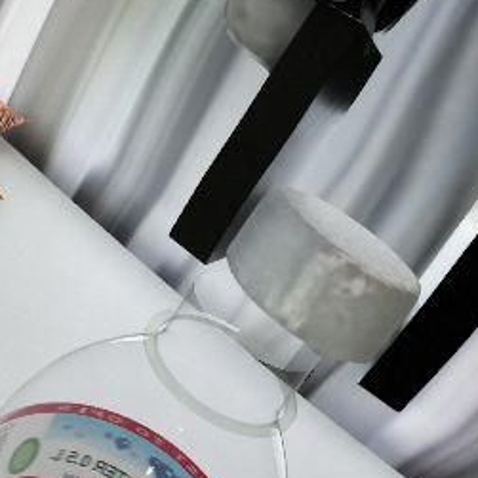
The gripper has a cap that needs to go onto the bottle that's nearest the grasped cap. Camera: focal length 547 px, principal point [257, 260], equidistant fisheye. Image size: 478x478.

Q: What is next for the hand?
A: Move the cap 4 mm left and 2 mm towards the camera. Then guide it straight on.
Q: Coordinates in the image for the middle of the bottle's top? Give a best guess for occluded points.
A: [259, 318]
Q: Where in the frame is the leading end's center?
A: [306, 300]
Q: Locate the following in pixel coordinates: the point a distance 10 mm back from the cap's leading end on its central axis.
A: [344, 246]
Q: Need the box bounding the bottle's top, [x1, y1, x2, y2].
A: [195, 271, 321, 372]
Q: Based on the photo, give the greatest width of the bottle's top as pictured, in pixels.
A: 150
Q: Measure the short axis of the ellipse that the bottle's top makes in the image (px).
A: 63
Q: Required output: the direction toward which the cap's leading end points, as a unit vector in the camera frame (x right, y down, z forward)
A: [-0.53, 0.79, 0.32]
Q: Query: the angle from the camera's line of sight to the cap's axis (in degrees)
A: 70.8
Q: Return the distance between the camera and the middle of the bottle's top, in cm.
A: 8.2 cm
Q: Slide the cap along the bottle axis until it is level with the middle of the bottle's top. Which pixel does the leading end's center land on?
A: [284, 329]
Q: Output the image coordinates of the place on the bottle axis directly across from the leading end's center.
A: [281, 288]
